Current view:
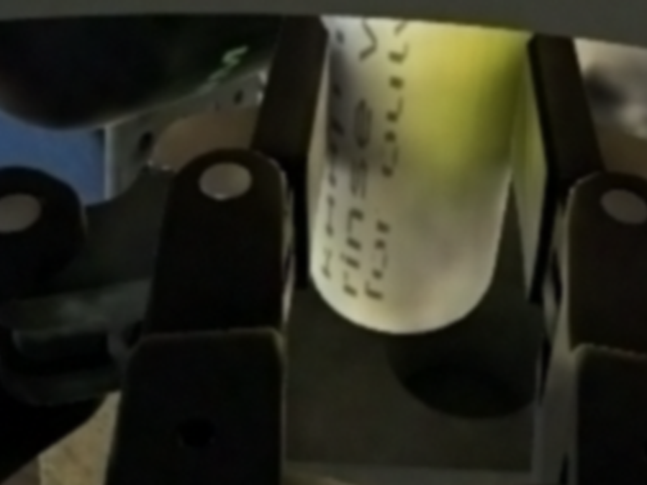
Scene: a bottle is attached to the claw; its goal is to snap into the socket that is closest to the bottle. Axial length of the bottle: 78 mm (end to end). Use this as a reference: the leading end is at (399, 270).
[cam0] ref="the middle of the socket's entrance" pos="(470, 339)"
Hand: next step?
Swing the bottle's rear end 4° toward the camera, pivoting on its leading end. Move the bottle 14.1 mm right and 3.6 mm away from the camera. Then push it straight in.
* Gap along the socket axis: 21.7 mm
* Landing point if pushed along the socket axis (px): (393, 346)
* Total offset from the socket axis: 14.5 mm
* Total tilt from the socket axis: 4°
